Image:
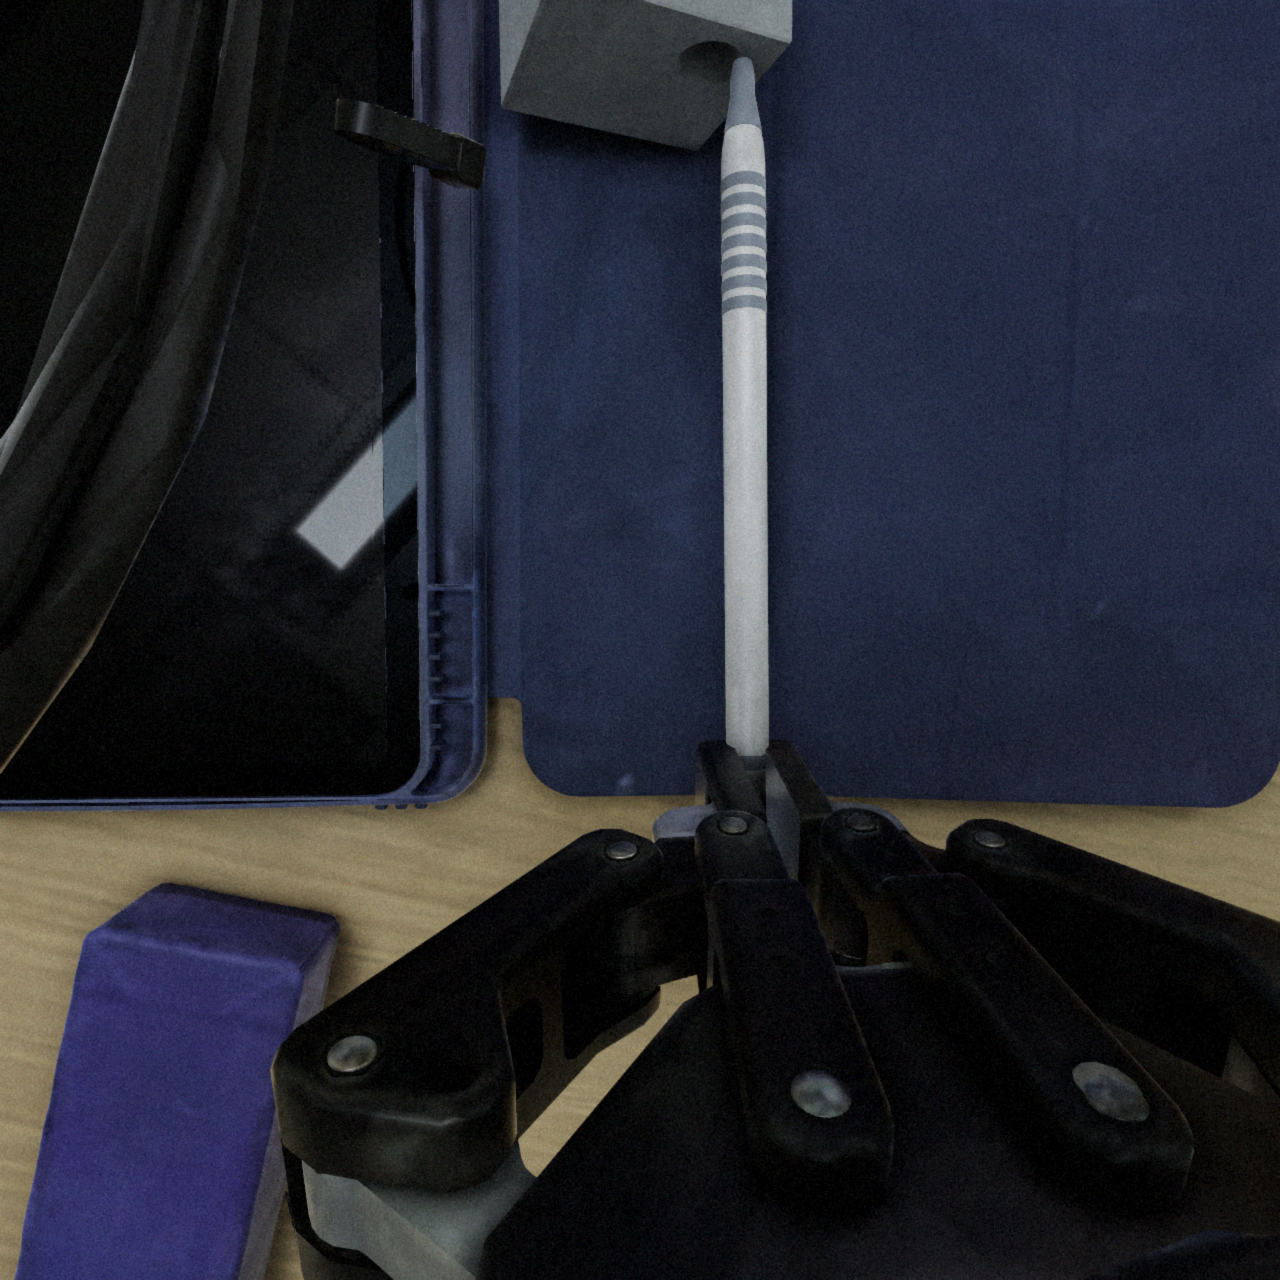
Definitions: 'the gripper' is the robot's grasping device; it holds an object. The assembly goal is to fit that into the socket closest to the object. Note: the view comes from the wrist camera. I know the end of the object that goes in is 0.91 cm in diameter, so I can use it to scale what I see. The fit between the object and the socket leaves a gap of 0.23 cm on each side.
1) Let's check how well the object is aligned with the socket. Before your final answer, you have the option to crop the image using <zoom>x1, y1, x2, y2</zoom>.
<zoom>650, 0, 880, 230</zoom>
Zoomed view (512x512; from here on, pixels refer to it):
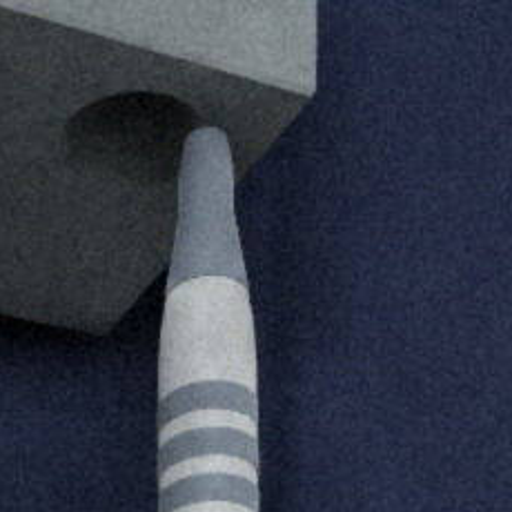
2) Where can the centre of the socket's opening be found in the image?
(132, 142)
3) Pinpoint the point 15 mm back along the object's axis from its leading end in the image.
(207, 305)
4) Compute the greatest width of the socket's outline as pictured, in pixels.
149 px
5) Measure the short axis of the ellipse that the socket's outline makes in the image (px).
96 px
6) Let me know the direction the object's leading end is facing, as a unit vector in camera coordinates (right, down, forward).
[-0.02, -1.00, -0.04]
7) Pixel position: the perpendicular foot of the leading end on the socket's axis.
(132, 165)
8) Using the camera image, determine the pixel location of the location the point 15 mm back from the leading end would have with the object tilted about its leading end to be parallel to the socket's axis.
(205, 308)
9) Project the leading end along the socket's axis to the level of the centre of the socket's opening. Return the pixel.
(205, 111)
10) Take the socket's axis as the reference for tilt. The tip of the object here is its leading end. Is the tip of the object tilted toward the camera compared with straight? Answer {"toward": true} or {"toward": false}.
{"toward": false}
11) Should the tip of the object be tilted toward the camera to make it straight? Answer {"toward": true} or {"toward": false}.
{"toward": true}
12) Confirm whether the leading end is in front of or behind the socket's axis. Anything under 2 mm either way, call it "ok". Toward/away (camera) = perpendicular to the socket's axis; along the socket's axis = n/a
In front
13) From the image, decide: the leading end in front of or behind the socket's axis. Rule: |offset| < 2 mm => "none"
In front
